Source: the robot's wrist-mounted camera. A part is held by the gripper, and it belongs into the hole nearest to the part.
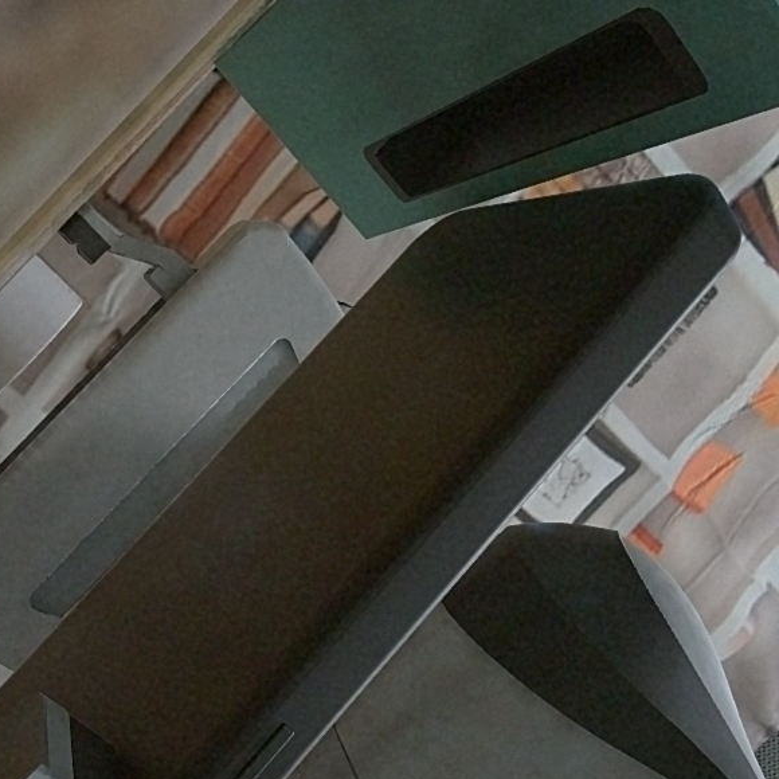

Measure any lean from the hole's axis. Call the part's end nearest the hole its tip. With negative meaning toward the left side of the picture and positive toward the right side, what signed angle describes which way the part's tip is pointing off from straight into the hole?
+1.6°

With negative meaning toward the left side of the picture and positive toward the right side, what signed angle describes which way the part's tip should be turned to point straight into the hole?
-1.6°

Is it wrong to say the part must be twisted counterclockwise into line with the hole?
No

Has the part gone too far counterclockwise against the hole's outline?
No

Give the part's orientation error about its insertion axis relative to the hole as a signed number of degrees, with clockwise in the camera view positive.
3.9°

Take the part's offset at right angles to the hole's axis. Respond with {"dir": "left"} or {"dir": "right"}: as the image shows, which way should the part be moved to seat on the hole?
{"dir": "left"}

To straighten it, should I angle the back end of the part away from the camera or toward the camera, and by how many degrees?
Toward the camera, 2.0 degrees
